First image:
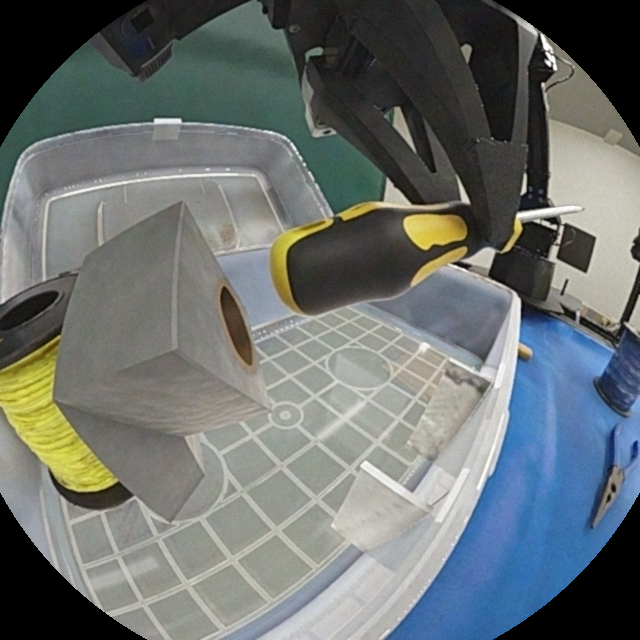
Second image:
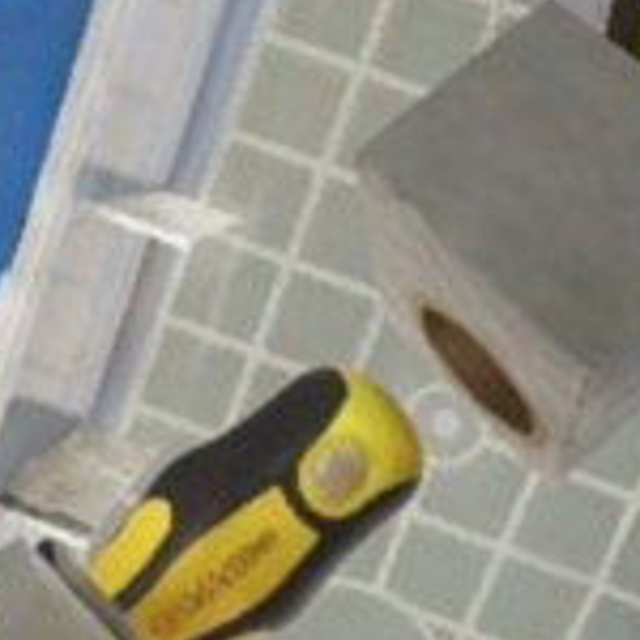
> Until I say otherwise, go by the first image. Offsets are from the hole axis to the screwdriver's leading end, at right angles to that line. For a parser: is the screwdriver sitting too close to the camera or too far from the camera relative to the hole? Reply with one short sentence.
It is too close to the camera.
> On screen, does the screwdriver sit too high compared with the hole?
Yes
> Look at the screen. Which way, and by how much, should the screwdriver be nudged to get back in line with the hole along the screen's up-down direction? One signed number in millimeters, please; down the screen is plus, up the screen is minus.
+8.4 mm
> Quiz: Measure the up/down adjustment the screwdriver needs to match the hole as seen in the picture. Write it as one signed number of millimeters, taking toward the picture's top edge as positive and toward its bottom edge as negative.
-8.4 mm
